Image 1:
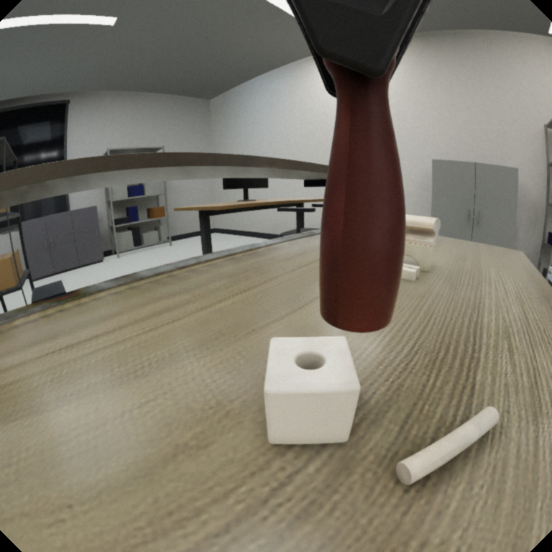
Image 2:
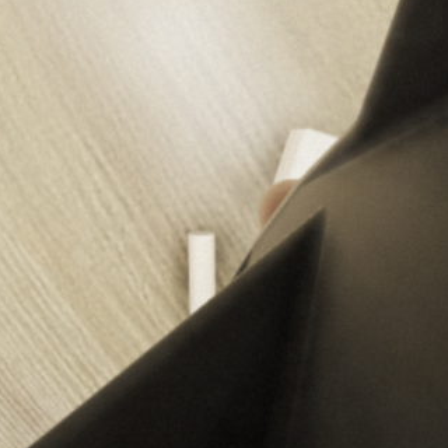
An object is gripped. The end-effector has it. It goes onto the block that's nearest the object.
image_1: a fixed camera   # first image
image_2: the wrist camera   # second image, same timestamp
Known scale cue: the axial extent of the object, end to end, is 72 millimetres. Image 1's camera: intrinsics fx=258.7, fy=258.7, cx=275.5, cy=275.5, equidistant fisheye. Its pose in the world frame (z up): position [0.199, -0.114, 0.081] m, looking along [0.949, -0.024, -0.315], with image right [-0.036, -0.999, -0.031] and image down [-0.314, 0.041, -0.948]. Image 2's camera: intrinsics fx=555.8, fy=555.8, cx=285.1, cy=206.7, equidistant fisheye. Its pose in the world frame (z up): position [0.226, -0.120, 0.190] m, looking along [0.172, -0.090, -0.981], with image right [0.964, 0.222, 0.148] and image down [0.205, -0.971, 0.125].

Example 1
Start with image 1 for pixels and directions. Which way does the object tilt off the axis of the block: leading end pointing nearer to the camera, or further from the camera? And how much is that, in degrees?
0°

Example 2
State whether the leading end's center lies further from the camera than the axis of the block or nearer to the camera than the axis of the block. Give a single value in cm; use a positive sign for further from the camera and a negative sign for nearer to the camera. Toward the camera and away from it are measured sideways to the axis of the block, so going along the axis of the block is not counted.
-1.41
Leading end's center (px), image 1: [355, 315]
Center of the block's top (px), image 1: [310, 359]
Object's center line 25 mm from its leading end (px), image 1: [364, 207]
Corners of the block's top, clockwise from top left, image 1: [270, 335], [345, 334], [363, 387], [262, 390]
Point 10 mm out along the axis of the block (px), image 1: [311, 333]
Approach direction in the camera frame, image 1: [0.03, 0.95, 0.32]
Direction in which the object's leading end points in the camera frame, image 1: [0.01, 0.95, 0.32]
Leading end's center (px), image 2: [292, 212]
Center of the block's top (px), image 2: [337, 188]
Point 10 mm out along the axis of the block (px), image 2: [346, 191]
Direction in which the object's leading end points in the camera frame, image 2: [-0.14, -0.14, 0.98]
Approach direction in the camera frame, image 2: [-0.15, -0.12, 0.98]
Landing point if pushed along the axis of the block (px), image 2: [278, 201]
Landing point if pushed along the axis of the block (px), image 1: [345, 390]
